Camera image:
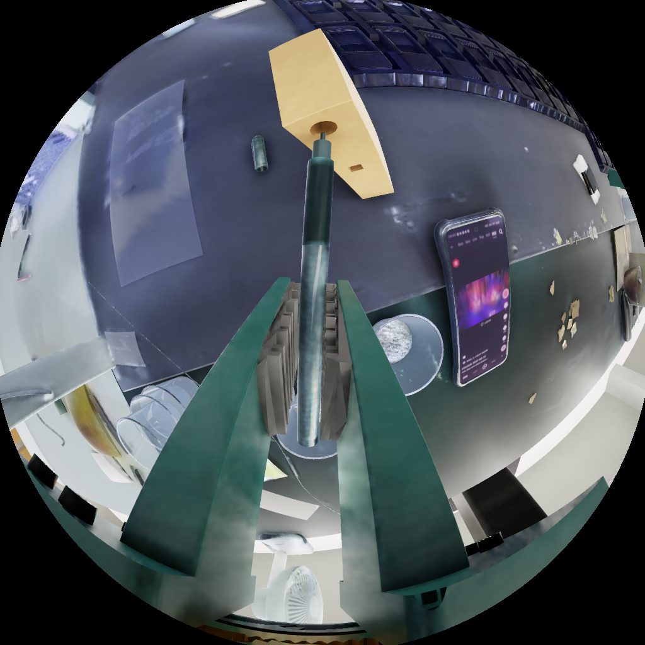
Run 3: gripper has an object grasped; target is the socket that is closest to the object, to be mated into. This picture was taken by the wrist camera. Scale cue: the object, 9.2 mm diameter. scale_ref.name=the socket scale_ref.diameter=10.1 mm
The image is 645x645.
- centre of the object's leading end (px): (323, 132)
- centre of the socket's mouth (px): (323, 128)
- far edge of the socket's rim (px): (325, 135)
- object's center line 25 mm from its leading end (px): (319, 189)
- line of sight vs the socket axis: 54°

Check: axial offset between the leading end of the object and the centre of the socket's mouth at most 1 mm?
yes
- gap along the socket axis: 0.4 mm
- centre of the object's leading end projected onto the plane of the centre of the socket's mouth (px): (322, 131)
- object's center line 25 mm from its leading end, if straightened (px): (336, 188)
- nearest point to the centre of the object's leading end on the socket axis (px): (323, 129)

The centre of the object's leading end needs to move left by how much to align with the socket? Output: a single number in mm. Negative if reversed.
-0.6

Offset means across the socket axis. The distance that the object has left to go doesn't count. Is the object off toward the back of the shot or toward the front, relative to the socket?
Toward the back

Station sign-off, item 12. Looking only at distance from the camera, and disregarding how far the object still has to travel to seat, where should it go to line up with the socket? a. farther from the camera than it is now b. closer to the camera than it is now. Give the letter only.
b

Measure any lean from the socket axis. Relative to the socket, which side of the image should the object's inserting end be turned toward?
Left

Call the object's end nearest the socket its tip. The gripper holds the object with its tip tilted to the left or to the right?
The tip is tilted to the right.
